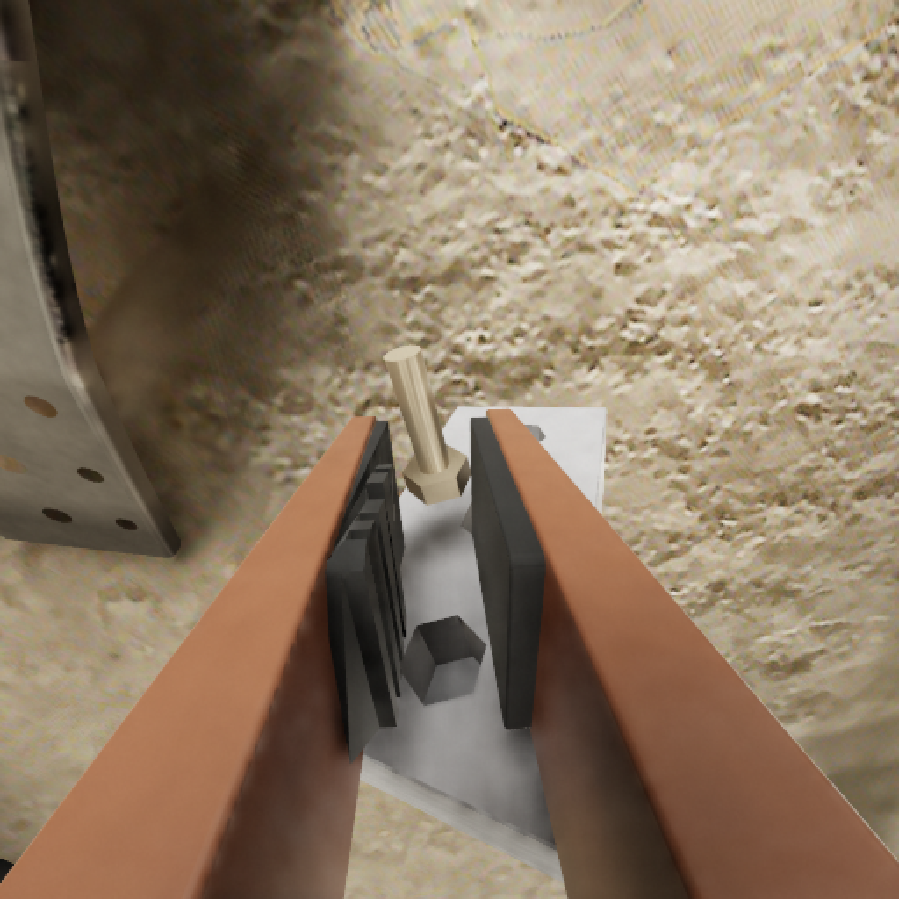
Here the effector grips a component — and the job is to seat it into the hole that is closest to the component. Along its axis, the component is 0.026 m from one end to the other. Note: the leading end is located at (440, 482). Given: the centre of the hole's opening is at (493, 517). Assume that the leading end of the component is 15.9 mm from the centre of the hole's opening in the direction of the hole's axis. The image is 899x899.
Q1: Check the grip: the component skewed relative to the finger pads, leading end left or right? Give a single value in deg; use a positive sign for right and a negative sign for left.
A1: 10

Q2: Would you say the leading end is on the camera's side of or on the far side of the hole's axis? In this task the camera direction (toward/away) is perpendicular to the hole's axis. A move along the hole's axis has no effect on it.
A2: camera's side

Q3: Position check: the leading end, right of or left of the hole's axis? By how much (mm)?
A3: 8.8 mm left
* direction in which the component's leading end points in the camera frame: [0.21, 0.80, 0.56]
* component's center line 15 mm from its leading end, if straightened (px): (419, 416)
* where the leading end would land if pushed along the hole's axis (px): (456, 537)
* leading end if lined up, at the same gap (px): (481, 461)
